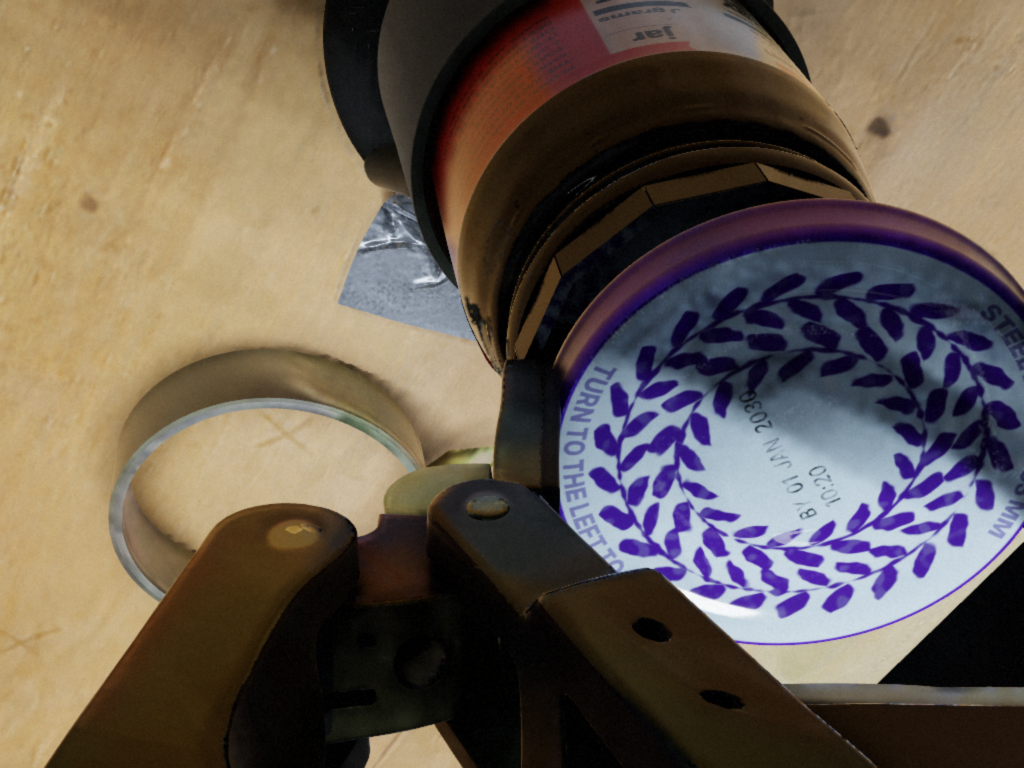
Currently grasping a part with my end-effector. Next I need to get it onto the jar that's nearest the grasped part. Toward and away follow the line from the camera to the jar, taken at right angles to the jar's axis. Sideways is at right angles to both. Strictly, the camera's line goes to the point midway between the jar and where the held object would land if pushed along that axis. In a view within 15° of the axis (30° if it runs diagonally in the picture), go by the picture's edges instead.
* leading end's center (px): (791,428)
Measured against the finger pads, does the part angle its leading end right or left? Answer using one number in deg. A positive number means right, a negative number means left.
-1
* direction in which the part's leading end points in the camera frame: [0.01, -0.54, 0.84]
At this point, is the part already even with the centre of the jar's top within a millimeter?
no
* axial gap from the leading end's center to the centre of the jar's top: 20.3 mm
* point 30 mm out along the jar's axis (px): (789,501)
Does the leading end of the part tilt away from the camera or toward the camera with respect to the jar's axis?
away
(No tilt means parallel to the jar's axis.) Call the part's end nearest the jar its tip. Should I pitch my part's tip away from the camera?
No.
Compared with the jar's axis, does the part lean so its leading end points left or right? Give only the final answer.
right
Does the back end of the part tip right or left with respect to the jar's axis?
left
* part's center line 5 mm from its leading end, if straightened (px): (804,451)
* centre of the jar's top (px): (722,368)
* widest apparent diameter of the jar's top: 412 px
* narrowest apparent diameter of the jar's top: 315 px
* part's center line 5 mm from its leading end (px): (798,450)
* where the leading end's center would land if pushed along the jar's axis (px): (745,343)
